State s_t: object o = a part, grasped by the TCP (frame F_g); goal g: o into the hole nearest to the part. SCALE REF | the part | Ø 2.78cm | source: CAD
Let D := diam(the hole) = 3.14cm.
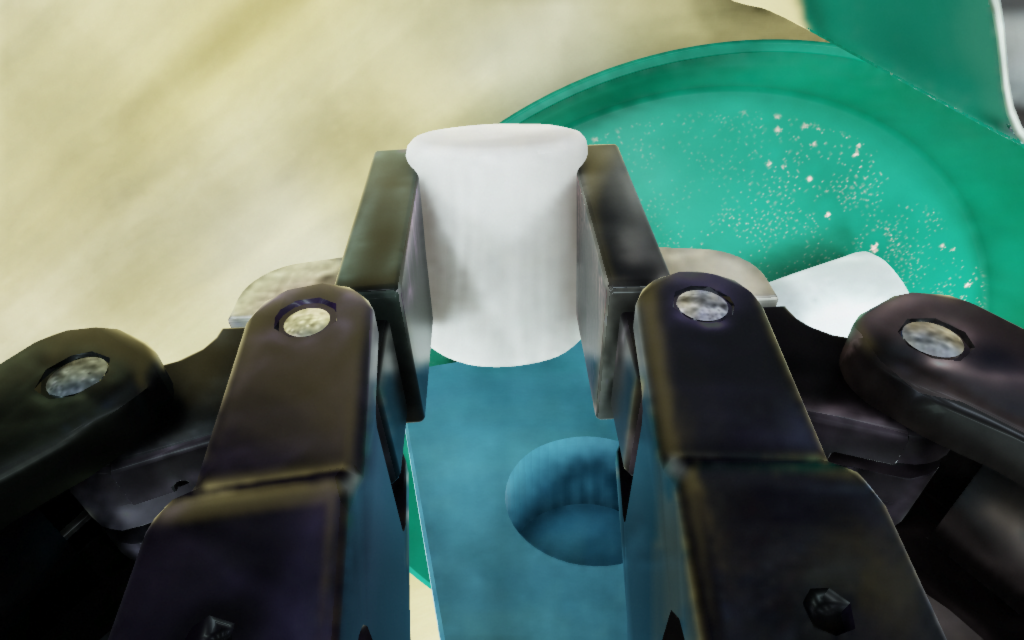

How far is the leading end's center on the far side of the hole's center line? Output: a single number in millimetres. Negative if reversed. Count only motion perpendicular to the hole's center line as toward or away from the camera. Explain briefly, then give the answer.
Leading end at (505, 332), hole at (590, 493)
Gap along the axis ≈ 31.1 mm
Pushed straight in, it lands at (511, 468)
Its miss has a component of 24.4 px farther from the camera
Scale that way ≈ 3.85 px/mm
Offset = 24.4 / 3.85 = 6.3 mm
Final answer: 6.3
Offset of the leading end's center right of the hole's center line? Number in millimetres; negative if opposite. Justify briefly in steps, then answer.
Leading end at (505, 332), hole at (590, 493)
Gap along the axis ≈ 31.1 mm
Pushed straight in, it lands at (511, 468)
Its miss has a component of 78.1 px left
Scale that way ≈ 5.28 px/mm
Offset = 78.1 / 5.28 = 14.8 mm
Final answer: -14.8
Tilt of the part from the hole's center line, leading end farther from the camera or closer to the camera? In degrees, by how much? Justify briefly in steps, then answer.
If it were straight, the part would be seen about 59° from end-on
It's seen about 64° from end-on
Its back end leans 64 - 59 = 5° farther from the camera, so its leading end points closer to the camera
Final answer: closer, 5°
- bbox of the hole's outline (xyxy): [505, 436, 677, 566]
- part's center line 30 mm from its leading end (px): (497, 150)
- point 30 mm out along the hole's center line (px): (595, 358)
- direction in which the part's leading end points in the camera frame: [0.04, 0.91, 0.42]
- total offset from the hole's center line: 16.1 mm
